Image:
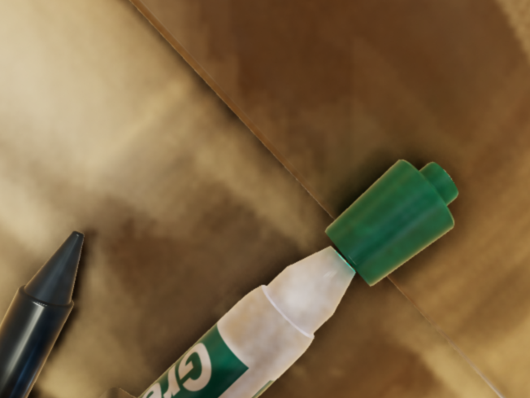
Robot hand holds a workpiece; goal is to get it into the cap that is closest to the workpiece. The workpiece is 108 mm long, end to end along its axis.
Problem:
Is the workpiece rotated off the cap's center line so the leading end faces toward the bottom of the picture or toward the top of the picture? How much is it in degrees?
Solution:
Up, 4 deg
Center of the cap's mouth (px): (347, 258)
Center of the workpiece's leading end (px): (343, 259)
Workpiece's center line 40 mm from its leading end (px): (210, 385)
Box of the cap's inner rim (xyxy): [326, 233, 368, 284]

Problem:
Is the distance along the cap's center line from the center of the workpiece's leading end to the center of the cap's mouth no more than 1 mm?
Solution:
Yes
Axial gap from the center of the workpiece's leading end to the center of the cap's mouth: 0.7 mm
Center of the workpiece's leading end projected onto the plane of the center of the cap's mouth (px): (345, 256)
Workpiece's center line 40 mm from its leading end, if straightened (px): (201, 376)
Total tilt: 4 deg
